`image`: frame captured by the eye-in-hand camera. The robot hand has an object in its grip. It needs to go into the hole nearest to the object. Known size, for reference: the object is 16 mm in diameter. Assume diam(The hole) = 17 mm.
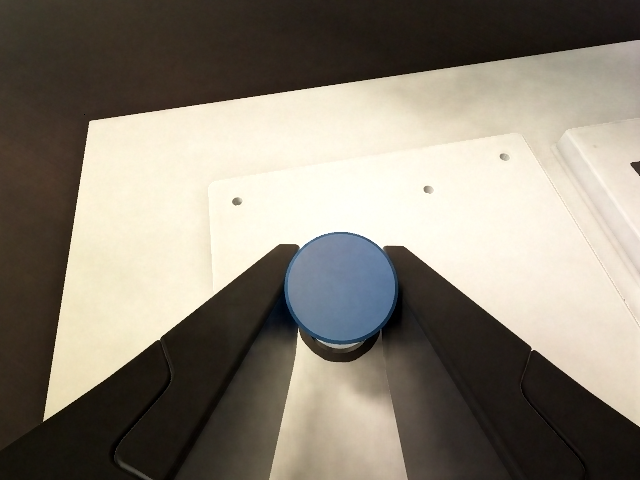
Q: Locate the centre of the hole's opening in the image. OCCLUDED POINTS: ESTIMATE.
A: (339,320)
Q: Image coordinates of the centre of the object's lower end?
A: (339,316)
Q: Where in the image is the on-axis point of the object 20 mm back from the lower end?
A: (339,308)
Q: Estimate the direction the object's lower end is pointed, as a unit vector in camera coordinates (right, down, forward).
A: [0.04, 0.28, 0.96]
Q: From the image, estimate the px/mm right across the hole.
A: 3.7
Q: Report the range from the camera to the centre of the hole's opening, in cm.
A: 10.7 cm
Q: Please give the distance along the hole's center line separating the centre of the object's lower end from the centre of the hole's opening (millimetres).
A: 3.0 mm
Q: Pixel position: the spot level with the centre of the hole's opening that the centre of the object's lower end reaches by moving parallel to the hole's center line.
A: (339,320)
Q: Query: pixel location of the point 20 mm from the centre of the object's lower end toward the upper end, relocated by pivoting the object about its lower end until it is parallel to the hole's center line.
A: (341,286)
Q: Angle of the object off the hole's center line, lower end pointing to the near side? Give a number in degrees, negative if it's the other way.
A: -14
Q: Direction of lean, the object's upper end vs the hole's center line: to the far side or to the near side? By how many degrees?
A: near side, 14 deg
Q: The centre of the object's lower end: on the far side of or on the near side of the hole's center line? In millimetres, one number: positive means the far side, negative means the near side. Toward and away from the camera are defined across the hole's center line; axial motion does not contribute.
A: 0.1
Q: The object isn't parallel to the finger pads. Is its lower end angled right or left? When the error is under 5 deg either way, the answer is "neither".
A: neither
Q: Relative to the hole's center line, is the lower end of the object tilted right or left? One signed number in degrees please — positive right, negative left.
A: 0
